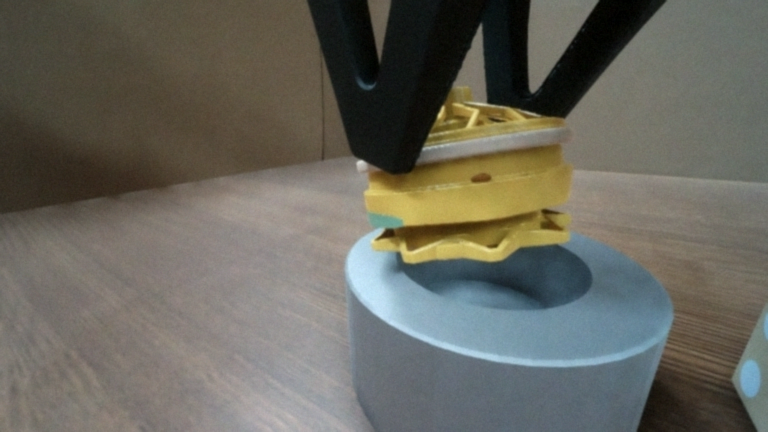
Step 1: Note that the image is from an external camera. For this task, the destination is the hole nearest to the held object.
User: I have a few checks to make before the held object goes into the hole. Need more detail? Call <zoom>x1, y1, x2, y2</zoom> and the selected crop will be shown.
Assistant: <zoom>200, 10, 620, 430</zoom>
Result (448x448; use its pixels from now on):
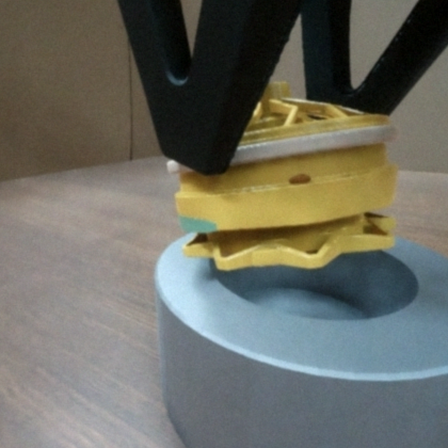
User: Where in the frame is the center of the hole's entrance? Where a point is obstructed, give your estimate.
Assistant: [304, 262]
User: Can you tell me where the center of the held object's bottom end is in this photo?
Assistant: [283, 238]
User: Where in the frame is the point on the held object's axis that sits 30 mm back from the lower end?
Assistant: [269, 115]
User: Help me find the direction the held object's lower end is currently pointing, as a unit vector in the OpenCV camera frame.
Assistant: [0.15, 0.98, 0.15]
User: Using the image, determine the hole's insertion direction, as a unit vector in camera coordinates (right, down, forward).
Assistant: [0.02, 0.95, 0.31]
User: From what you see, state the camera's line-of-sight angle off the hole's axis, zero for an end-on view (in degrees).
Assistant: 65°
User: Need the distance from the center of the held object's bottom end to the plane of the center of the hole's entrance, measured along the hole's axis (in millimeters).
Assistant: 9 mm
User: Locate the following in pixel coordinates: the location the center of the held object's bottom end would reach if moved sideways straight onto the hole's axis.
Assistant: [307, 231]
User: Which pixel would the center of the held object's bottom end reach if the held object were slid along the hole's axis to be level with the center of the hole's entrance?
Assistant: [280, 271]
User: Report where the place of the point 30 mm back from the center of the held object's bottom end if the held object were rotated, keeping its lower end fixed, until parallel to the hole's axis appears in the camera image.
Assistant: [291, 112]
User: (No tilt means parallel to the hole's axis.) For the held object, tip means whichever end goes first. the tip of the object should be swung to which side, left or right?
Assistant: left
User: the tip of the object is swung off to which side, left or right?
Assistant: right
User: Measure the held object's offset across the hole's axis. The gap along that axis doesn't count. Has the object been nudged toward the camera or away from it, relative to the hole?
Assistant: Toward it
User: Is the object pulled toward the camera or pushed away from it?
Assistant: pulled
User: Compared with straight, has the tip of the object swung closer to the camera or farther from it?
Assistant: closer
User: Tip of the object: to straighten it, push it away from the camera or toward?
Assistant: Away
